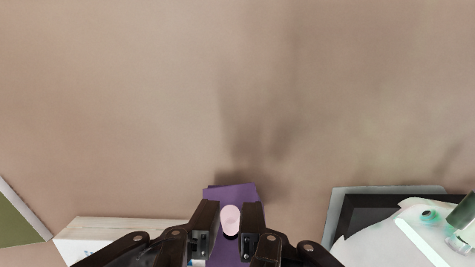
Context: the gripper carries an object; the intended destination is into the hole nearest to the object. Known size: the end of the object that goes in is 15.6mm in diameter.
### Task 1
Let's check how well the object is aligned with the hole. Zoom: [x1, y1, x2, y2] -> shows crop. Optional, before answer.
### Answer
[170, 167, 270, 267]
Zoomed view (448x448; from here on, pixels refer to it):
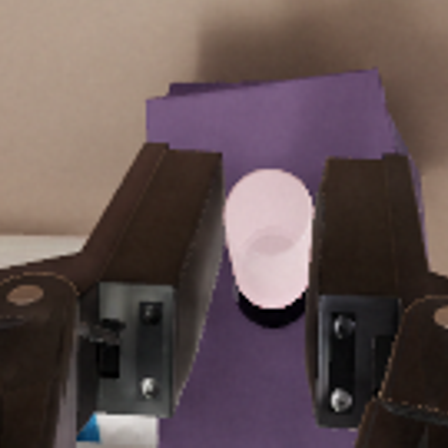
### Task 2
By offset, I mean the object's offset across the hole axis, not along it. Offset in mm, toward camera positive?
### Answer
-2.5 mm
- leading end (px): [272, 266]
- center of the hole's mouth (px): [273, 283]
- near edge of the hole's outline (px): [276, 328]
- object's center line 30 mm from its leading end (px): [269, 216]
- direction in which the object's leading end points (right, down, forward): [0.00, 0.65, 0.76]
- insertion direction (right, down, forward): [-0.01, 0.66, 0.75]
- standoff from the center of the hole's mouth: 2.3 mm
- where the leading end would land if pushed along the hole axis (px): [273, 269]
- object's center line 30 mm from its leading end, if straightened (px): [269, 214]
